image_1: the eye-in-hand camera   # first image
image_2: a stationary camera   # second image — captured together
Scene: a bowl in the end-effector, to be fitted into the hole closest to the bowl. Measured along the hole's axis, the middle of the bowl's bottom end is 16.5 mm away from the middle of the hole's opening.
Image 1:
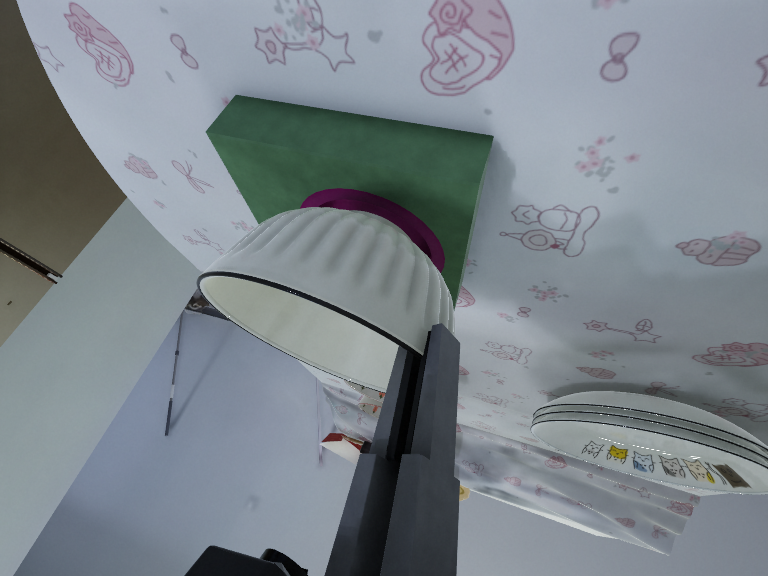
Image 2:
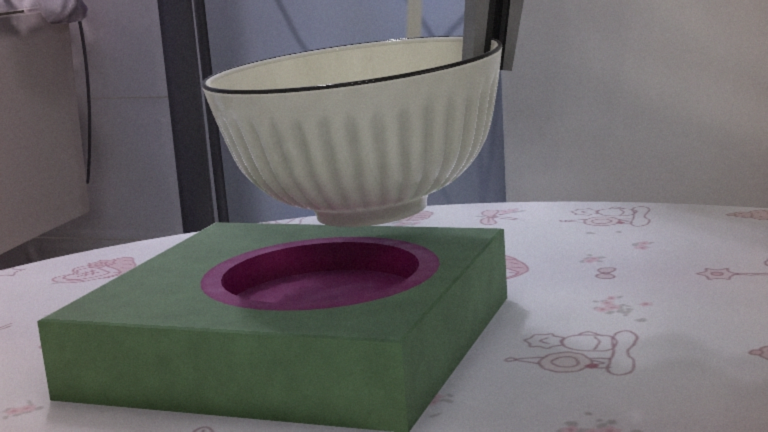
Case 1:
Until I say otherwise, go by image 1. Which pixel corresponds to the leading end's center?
(374, 240)

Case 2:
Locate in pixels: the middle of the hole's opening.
(370, 245)

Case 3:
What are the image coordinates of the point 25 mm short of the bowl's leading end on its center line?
(355, 280)

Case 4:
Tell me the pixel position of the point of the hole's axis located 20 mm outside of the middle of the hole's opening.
(358, 271)

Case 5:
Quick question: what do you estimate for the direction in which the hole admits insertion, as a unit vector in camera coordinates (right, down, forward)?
[0.33, -0.84, 0.44]

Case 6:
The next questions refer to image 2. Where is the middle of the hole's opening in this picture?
(320, 269)

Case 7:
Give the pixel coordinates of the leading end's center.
(371, 210)

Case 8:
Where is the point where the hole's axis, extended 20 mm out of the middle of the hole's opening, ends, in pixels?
(315, 221)

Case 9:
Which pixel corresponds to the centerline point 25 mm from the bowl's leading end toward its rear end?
(363, 151)

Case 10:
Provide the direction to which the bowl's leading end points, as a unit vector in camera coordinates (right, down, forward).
[0.13, 0.96, 0.26]

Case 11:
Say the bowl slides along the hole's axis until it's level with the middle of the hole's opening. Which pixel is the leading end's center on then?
(374, 248)

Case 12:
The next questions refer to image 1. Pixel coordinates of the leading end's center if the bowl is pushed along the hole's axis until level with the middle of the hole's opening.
(384, 216)

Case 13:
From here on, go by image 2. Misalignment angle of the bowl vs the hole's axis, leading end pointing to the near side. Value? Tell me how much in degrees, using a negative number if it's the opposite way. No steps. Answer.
-1

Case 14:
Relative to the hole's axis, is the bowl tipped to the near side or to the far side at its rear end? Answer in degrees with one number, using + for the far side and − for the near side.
-1

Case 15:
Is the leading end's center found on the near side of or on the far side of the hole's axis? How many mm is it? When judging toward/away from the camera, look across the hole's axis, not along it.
24 mm to the far side

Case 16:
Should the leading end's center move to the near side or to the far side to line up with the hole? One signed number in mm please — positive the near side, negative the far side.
24
